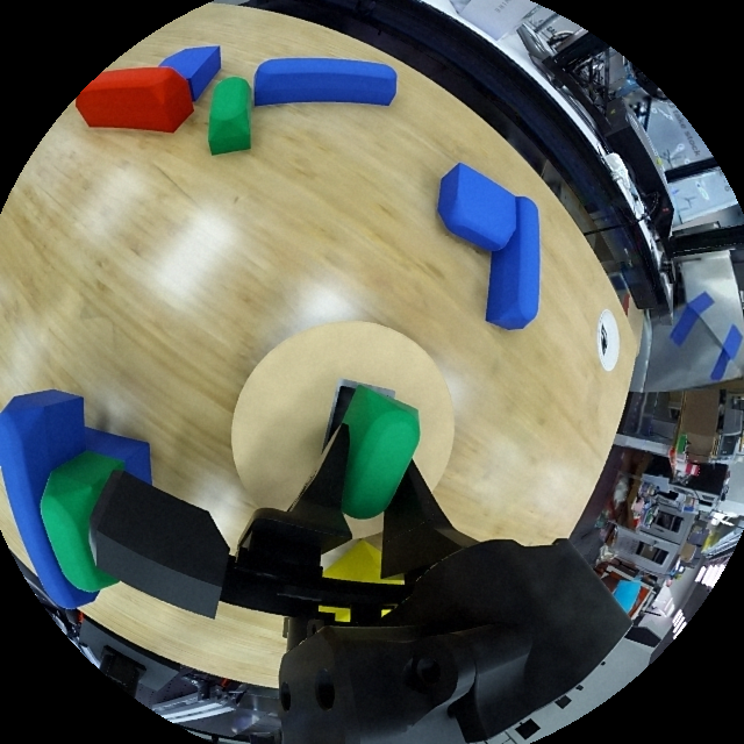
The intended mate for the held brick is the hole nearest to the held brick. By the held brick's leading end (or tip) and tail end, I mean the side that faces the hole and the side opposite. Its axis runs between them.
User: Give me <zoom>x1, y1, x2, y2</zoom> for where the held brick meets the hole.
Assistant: <zoom>260, 300, 480, 520</zoom>
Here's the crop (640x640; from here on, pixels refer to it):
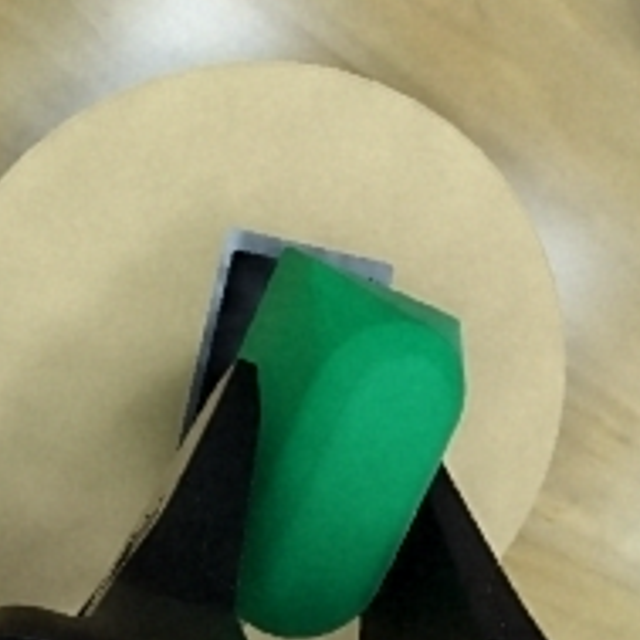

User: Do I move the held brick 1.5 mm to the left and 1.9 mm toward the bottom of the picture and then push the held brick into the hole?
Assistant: Not yet. Roll the held brick 10° anticlockwise, as seen from its tail end. Then make that move, and slide it straight in.
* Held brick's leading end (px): (292, 419)
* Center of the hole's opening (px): (274, 417)
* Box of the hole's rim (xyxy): [166, 248, 382, 561]
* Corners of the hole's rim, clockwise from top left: (233, 248), (382, 281), (311, 561), (166, 547)
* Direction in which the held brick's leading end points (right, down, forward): [-0.29, -0.09, 0.95]
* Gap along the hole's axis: 8.3 mm
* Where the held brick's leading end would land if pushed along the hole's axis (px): (281, 407)
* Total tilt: 2°
